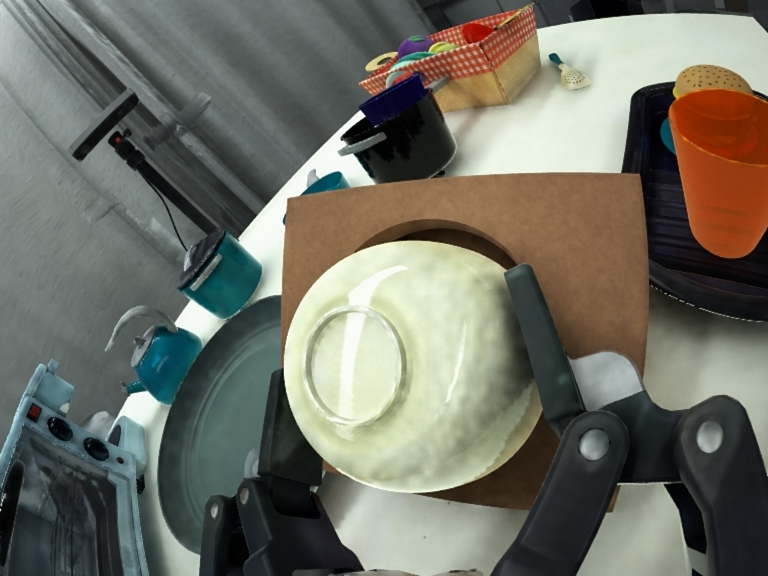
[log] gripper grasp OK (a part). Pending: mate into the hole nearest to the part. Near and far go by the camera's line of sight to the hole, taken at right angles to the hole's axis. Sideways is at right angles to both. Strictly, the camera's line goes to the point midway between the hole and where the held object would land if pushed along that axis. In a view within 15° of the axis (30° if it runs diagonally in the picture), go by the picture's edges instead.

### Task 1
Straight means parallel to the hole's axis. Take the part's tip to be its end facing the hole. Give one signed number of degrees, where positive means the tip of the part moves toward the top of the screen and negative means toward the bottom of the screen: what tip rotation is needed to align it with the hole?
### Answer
12
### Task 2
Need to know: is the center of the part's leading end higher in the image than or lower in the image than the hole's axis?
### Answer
Lower
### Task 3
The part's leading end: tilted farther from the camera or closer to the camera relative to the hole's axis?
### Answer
Closer
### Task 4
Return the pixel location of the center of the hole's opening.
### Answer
(423, 330)
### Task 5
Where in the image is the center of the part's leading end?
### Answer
(419, 365)
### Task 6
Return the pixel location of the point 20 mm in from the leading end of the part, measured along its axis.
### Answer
(387, 366)
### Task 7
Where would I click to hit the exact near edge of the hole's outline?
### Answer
(530, 279)
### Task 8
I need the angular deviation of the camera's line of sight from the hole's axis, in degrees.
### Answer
18
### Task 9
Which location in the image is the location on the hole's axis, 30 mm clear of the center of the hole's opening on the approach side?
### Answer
(391, 339)
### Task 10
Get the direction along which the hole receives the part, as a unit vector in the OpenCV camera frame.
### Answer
[0.40, 0.04, 0.91]
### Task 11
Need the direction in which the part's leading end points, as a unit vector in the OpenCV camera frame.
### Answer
[0.52, 0.20, 0.83]
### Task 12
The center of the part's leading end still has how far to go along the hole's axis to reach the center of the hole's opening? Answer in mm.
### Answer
15 mm
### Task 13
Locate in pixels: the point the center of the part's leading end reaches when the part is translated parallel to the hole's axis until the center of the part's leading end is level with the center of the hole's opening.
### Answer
(431, 358)
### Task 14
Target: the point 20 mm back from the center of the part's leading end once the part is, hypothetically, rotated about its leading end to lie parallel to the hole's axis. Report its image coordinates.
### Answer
(396, 379)
